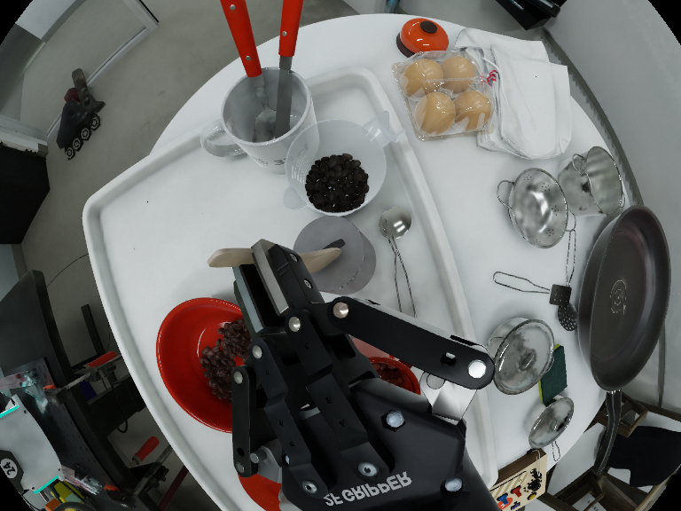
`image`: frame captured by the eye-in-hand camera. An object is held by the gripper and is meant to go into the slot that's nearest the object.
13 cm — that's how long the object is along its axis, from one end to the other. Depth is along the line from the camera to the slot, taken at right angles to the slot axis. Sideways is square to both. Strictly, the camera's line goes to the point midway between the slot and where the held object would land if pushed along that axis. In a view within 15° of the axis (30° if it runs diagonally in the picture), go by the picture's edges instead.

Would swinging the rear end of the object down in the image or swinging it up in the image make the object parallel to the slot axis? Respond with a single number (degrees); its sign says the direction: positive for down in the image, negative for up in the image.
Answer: -8.9
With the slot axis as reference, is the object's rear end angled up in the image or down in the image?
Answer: Down
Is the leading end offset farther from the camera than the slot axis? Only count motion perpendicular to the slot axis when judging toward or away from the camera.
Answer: No
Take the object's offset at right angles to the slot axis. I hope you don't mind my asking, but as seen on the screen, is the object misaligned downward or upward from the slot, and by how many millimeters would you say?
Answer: Downward, 3.9 mm
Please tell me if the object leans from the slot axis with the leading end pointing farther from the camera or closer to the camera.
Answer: Farther
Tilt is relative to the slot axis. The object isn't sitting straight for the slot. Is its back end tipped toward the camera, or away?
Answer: Toward
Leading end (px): (331, 260)
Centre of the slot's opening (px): (326, 252)
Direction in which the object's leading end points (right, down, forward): [0.34, 0.03, 0.94]
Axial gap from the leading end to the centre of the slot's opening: 0.8 mm
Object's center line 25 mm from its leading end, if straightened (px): (318, 254)
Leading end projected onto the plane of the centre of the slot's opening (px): (331, 260)
